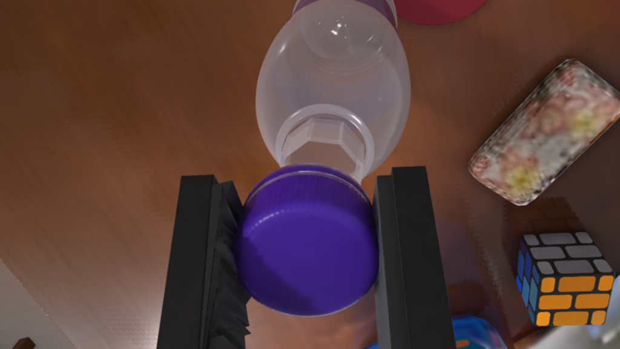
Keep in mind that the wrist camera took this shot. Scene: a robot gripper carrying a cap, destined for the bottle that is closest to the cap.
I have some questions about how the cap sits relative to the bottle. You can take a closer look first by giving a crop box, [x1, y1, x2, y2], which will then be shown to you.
[120, 69, 400, 349]
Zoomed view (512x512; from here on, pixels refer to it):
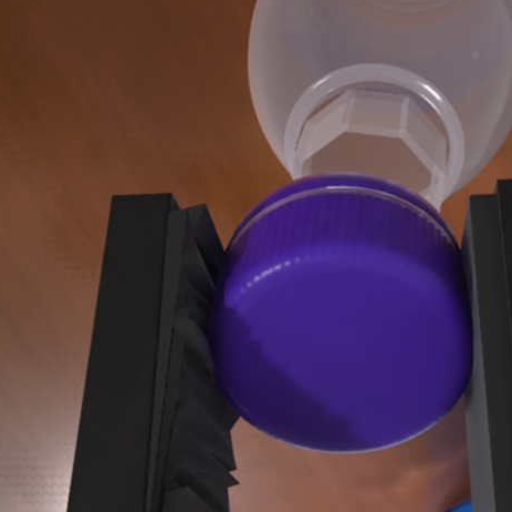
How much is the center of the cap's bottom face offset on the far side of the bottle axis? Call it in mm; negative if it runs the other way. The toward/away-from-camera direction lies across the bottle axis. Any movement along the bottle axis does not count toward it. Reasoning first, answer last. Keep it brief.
Leading end at (343, 274), bottle at (366, 193)
Gap along the axis ≈ 27.6 mm
Pushed straight on, it lands at (361, 171)
Its miss has a component of 20.9 px towards the camera
Scale that way ≈ 5.73 px/mm
Offset = 20.9 / 5.73 = 3.6 mm
=> -3.6
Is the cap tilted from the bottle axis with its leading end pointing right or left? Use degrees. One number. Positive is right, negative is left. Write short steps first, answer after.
Leading end at (343, 274)
10 mm back along its center line: (342, 325)
If it were straight, that would be at (334, 324)
The difference has a component of 7.9 px right
At about 8.68 px/mm, that's 7.9 / 8.68 = 0.9 mm
Its tail end leans asin(0.9 / 10) = 5° that way, so its leading end points left
=> -5
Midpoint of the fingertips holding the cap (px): (340, 244)
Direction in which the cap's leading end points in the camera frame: [0.00, -0.50, 0.87]
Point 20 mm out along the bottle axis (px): (355, 266)
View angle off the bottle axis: 30°
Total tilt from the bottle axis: 5°
